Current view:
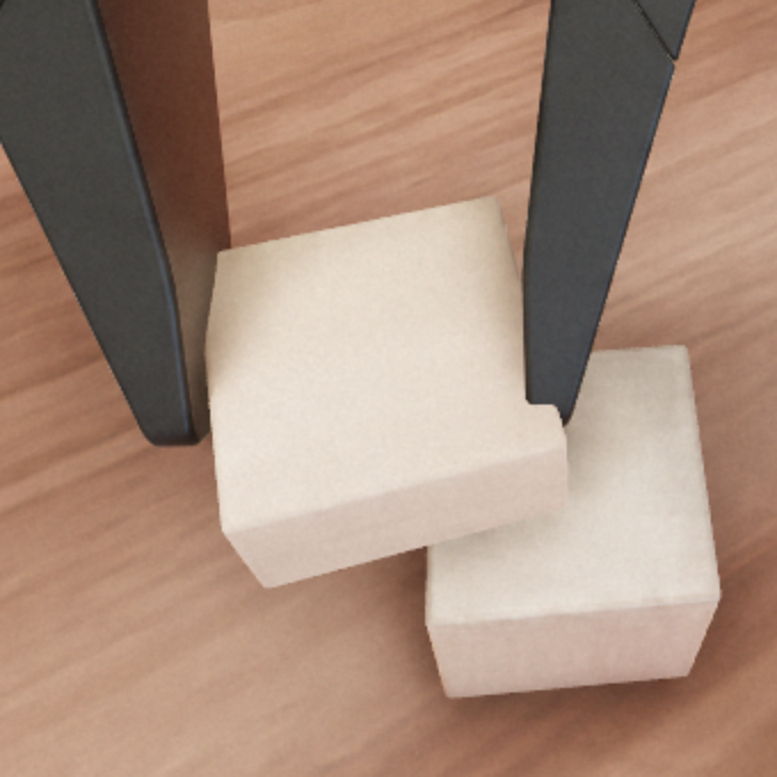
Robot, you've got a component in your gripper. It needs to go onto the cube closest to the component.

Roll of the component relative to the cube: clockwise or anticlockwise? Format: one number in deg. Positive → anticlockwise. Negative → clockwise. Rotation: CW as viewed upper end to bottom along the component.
+11.7
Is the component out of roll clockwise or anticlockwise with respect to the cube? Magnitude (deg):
anticlockwise, 11.7°
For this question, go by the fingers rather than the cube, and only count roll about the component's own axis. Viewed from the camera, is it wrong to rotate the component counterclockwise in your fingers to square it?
Yes
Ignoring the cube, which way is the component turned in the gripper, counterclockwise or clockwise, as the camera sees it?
It's turned counterclockwise in the gripper.
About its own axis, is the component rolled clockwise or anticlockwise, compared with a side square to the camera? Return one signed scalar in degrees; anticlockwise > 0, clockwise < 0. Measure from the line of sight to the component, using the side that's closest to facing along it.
-4.3
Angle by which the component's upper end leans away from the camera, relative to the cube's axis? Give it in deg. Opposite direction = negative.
-1.0
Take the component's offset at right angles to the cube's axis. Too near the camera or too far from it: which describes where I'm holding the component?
Too far from it.
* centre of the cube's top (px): (568, 470)
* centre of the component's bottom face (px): (395, 418)
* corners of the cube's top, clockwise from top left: (430, 355), (689, 341), (723, 600), (423, 625)
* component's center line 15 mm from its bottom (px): (374, 346)
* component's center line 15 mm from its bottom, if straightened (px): (375, 343)
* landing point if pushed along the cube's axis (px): (399, 434)
